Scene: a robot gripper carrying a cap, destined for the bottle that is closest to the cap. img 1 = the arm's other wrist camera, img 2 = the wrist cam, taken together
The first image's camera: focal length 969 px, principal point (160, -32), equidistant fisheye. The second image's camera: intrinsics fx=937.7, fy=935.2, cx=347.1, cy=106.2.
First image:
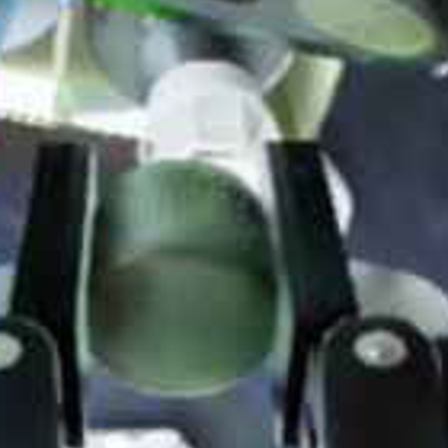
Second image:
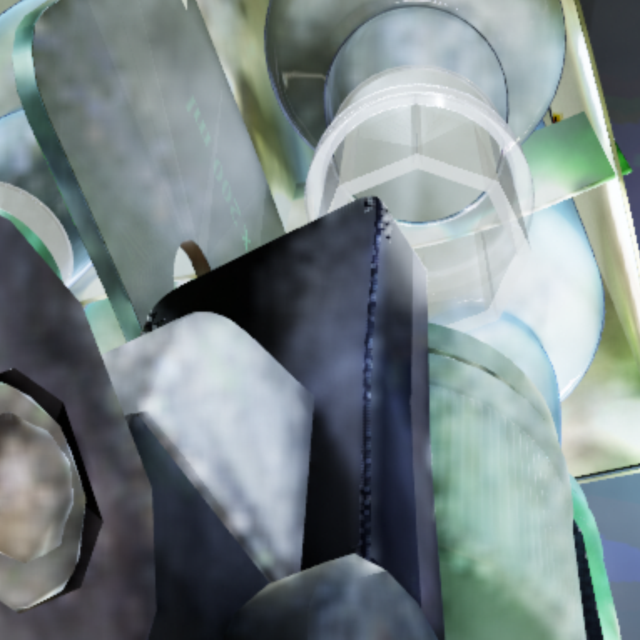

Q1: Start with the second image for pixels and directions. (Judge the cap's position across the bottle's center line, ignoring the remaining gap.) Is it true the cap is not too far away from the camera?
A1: No
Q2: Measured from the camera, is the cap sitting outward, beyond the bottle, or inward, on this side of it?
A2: Outward
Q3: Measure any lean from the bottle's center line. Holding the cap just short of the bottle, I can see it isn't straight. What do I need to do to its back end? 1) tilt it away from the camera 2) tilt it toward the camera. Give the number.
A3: 2
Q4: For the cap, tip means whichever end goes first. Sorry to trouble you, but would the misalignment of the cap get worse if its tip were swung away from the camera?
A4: No
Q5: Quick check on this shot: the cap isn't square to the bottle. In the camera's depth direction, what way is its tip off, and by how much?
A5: Toward the camera, 2°
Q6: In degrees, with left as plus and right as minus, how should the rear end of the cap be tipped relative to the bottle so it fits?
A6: -3°
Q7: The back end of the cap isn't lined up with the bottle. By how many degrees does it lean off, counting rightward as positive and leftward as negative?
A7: -3°
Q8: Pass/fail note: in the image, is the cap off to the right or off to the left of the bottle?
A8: Off to the left
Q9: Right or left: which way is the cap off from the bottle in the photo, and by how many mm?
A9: Left, 2.0 mm
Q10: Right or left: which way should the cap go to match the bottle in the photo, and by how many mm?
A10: Right, 2.0 mm
